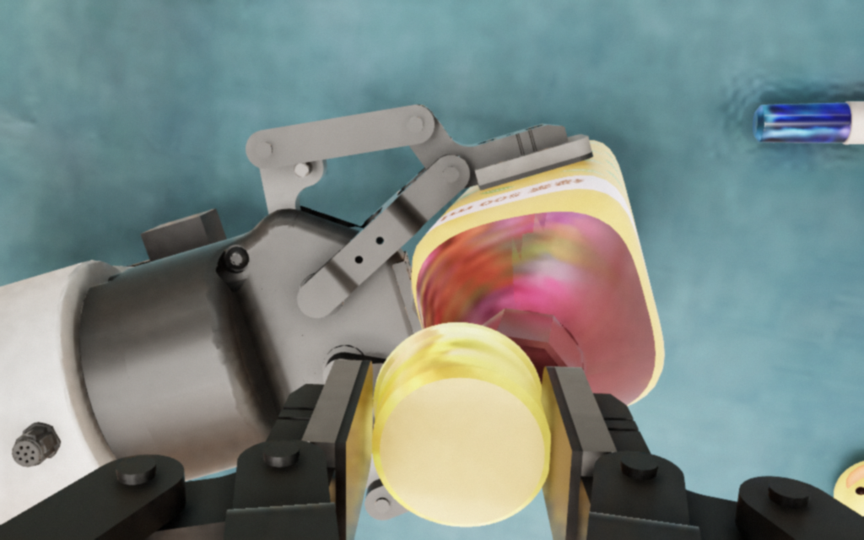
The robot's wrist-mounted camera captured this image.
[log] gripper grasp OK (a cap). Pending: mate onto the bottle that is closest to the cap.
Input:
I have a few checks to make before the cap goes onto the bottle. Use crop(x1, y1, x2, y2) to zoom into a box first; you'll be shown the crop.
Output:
crop(300, 140, 700, 540)
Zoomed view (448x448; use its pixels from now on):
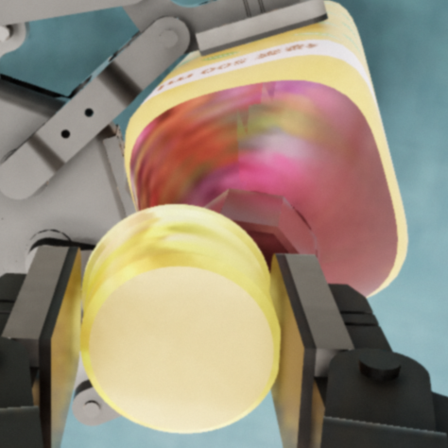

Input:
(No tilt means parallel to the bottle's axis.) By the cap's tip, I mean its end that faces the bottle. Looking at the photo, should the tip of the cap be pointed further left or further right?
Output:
It should be pointed further right.

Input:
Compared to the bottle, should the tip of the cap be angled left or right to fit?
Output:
Right.

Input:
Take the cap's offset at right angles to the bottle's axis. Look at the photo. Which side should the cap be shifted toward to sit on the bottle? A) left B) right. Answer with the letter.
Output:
B

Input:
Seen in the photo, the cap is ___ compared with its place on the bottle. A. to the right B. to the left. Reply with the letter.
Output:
B

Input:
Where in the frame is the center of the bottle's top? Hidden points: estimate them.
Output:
(239, 288)

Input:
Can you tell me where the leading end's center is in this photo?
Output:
(176, 291)

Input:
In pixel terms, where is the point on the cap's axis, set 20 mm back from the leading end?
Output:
(177, 342)

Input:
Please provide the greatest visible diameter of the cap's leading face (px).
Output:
188 px

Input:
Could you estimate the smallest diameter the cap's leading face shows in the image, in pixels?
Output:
171 px

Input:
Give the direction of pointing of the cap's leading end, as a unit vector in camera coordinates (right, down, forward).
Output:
[0.02, -0.25, 0.97]

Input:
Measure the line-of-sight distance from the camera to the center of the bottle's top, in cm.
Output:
17.6 cm

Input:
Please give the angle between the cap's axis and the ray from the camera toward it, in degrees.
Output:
23 degrees

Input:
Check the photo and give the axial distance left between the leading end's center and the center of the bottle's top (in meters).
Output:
0.0064 m

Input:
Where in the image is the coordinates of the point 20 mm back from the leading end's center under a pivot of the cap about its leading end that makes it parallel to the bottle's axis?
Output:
(157, 340)

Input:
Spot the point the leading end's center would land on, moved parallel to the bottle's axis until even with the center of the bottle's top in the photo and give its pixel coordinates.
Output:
(182, 277)
